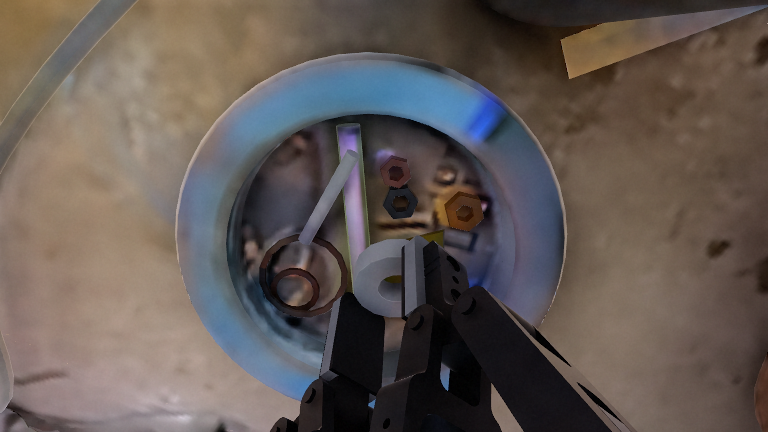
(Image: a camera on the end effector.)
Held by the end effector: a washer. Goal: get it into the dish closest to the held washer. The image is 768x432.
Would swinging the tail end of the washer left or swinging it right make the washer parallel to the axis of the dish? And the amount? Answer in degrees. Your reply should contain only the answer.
Left, 2°
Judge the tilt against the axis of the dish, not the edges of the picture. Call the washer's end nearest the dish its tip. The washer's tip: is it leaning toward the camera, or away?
toward
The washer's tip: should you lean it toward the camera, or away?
away
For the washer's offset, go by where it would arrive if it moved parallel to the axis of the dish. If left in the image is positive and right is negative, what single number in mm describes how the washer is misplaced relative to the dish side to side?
-10.0 mm
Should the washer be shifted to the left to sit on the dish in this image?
Yes
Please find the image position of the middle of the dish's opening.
[372, 260]
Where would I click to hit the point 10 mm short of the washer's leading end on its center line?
[396, 289]
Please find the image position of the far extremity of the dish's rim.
[368, 380]
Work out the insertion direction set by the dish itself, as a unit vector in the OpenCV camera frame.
[0.02, -0.34, 0.94]
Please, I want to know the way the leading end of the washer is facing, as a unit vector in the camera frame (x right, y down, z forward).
[-0.01, -0.60, 0.80]
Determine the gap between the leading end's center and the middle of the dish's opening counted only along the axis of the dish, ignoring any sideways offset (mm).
9.6 mm
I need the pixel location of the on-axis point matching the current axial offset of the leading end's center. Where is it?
[371, 271]
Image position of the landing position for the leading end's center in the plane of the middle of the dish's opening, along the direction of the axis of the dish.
[395, 260]
